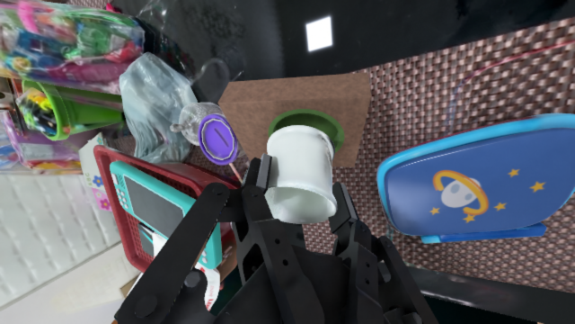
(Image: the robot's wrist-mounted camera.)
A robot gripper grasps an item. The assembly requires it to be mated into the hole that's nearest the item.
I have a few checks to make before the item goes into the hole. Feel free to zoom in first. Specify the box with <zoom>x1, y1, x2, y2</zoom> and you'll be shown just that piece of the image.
<zoom>220, 60, 390, 230</zoom>
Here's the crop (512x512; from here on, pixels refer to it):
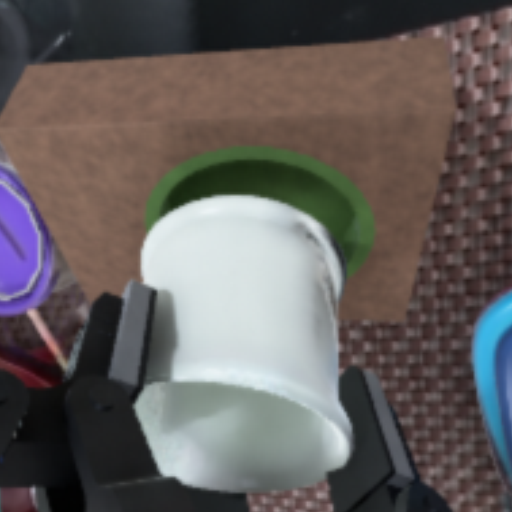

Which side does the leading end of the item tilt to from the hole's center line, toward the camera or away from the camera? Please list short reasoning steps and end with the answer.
If it were straight, the item would be seen about 52° from end-on
It's seen about 48° from end-on
Its back end leans 52 - 48 = 4° toward the camera, so its leading end points away from the camera
Answer: away

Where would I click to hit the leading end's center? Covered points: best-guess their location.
(242, 269)

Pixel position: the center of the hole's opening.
(256, 236)

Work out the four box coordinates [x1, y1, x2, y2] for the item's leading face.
[143, 192, 345, 328]

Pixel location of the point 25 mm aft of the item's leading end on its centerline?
(234, 332)

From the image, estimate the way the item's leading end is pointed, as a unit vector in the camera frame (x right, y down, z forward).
[0.14, -0.78, 0.61]

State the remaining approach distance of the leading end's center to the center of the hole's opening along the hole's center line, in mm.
15.1 mm

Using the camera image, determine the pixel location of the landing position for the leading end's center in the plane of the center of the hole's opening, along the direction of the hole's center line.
(246, 234)
